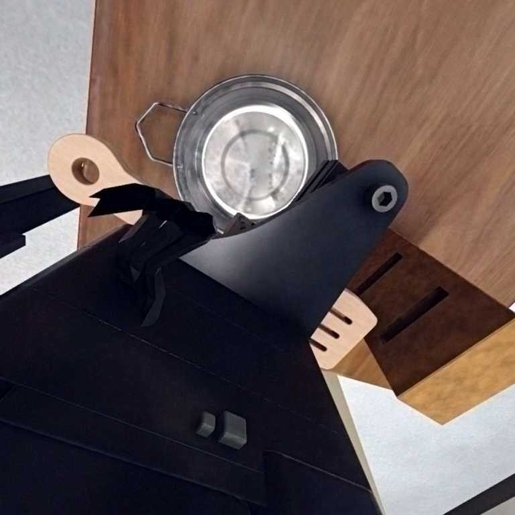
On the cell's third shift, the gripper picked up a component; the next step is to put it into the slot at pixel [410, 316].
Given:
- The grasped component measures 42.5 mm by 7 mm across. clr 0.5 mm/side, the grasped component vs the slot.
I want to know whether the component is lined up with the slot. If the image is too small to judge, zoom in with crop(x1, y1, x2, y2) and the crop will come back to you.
crop(250, 260, 500, 510)
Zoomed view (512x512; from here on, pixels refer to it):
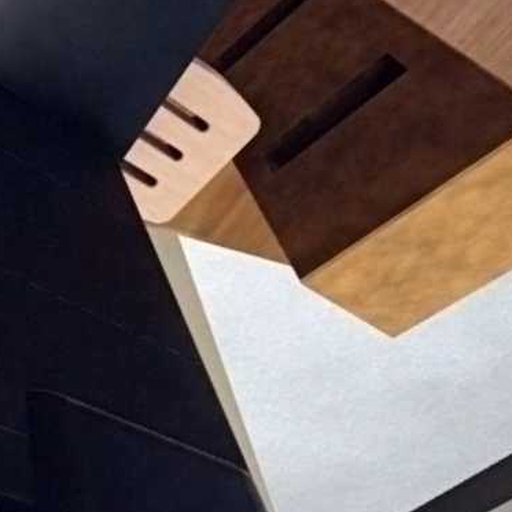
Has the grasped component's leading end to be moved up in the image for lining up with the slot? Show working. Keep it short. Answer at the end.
Leading end at (207, 169), slot at (328, 114)
Gap along the axis ≈ 24.3 mm
Pushed straight in, it lands at (268, 208)
Its miss has a component of 111.9 px down in the image
Scale that way ≈ 3.69 px/mm
Offset = 111.9 / 3.69 = 30.3 mm
Final answer: yes
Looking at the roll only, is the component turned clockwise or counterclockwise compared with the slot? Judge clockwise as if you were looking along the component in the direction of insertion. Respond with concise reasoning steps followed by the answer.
Across its leading end, its midline runs from (160, 216) to (257, 119)
Matched to the slot, that would run from (158, 210) to (261, 125)
So it's rolled about 7° counterclockwise
Final answer: counterclockwise
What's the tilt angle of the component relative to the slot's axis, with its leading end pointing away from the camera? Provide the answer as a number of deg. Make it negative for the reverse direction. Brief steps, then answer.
Leading end at (207, 169)
10 mm back along its center line: (180, 151)
If it were straight, that would be at (180, 152)
The difference has a component of 0.8 px farther from the camera
At about 2.88 px/mm, that's 0.8 / 2.88 = 0.3 mm
Its rear end leans asin(0.3 / 10) = 2° that way, so its leading end points closer to the camera
Final answer: -2
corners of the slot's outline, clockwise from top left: (260, 153), (386, 52), (408, 69), (273, 173)
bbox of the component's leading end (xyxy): [156, 112, 265, 226]
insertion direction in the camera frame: [0.79, 0.54, 0.30]
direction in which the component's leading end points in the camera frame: [0.79, 0.55, 0.27]
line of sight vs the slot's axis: 41°
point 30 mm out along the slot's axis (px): (257, 59)
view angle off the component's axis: 48°
